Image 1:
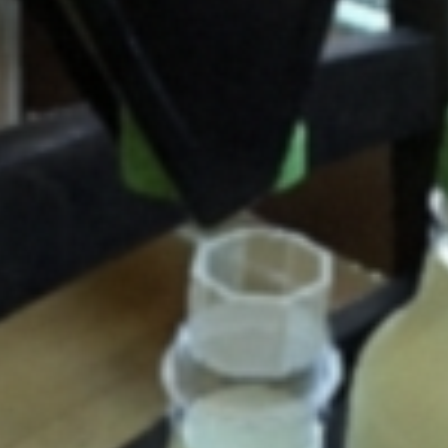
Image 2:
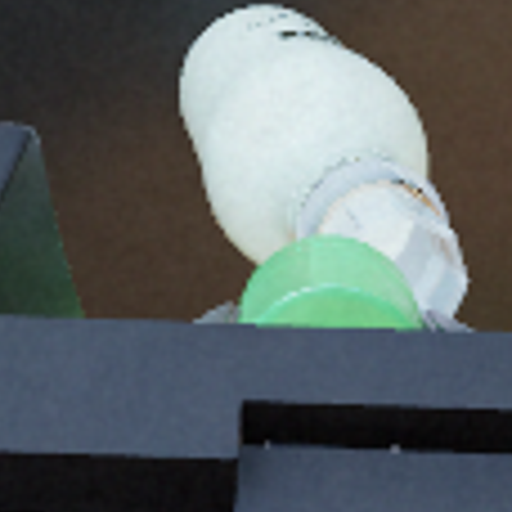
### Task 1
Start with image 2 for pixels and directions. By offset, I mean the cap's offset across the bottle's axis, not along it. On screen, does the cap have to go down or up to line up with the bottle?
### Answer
Up
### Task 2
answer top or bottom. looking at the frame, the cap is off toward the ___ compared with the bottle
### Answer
bottom
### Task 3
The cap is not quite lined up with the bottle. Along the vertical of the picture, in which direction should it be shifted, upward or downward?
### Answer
Upward
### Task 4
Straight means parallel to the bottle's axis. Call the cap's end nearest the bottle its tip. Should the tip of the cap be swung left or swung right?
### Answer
It should be swung left.
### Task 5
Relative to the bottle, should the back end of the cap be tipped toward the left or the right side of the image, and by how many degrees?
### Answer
Toward the right side, 10 degrees
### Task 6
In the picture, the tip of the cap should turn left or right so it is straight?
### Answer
left
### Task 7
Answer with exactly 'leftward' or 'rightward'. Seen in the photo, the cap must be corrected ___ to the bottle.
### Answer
rightward
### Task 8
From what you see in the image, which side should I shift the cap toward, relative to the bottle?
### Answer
The right
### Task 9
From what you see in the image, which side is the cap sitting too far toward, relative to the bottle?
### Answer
The left
